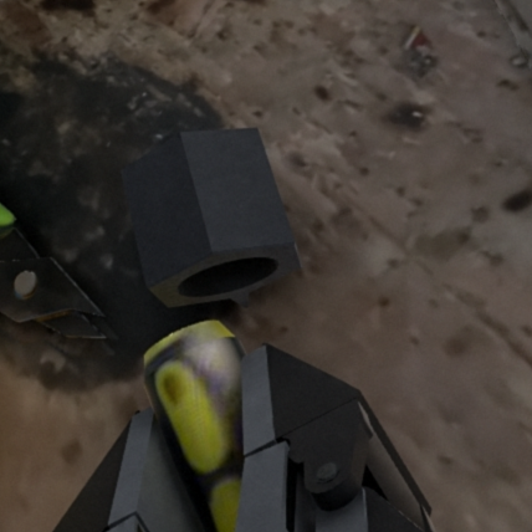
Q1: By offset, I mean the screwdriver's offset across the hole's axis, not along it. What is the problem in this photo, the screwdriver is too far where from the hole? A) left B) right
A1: A

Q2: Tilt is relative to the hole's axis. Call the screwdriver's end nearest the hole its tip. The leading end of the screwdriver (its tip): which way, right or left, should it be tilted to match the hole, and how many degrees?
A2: Right, 10°

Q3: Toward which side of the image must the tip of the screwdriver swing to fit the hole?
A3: Right
